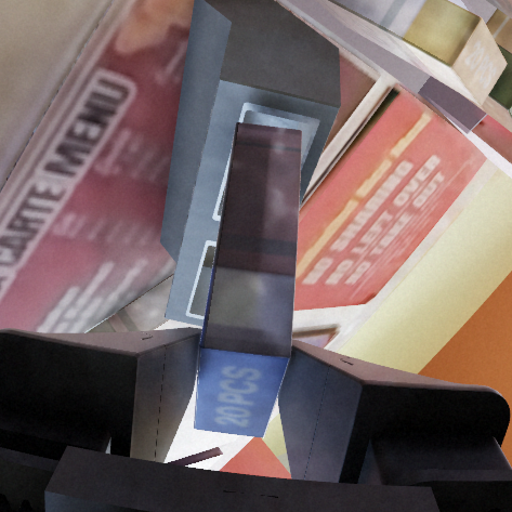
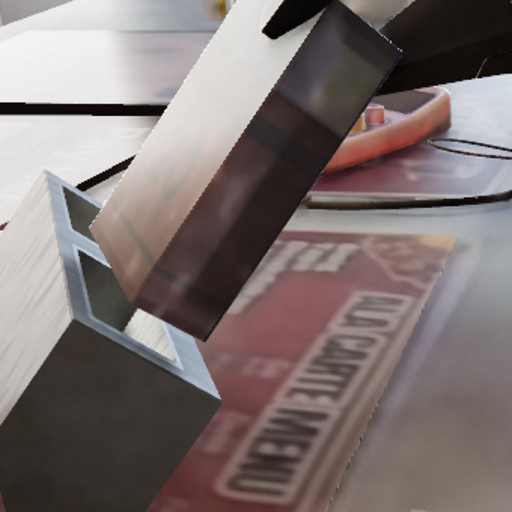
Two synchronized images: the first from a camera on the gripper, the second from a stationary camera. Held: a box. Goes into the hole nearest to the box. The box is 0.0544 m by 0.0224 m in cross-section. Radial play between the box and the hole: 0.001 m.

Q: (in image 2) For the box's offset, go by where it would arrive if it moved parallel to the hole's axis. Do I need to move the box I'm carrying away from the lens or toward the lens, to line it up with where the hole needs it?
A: I need to move it away from the lens.

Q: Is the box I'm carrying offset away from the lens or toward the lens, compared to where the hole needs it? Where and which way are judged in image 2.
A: It's offset toward the lens.

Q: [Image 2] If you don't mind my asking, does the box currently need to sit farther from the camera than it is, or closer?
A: farther

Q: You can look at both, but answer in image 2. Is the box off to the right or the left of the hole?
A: It's off to the right.

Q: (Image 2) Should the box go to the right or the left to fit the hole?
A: It should go to the left.
